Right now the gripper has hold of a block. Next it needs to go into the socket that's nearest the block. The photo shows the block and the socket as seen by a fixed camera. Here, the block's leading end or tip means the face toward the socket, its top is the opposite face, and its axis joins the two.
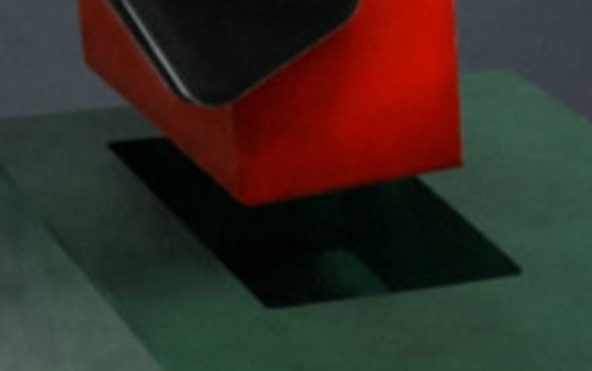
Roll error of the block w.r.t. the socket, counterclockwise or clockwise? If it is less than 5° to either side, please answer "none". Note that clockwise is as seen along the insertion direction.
none
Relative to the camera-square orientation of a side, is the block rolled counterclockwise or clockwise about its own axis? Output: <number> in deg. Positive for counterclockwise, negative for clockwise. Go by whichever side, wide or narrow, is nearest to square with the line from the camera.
20
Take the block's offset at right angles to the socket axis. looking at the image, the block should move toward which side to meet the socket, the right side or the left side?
the right side
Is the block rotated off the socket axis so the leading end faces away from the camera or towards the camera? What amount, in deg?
2° away
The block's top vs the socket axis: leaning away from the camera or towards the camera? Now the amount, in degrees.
2° towards
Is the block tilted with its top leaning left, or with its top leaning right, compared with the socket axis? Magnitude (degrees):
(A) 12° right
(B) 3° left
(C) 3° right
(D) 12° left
B
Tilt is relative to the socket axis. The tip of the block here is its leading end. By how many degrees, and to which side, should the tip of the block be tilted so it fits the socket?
3° to the left
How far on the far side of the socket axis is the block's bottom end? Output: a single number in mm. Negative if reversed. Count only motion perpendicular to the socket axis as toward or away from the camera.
4.4
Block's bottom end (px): (273, 115)
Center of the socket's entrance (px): (312, 204)
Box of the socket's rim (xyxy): [105, 119, 522, 308]
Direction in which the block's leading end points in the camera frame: [0.05, 0.94, 0.33]
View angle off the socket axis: 71°
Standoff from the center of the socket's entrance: 9.5 mm
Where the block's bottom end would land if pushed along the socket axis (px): (273, 192)
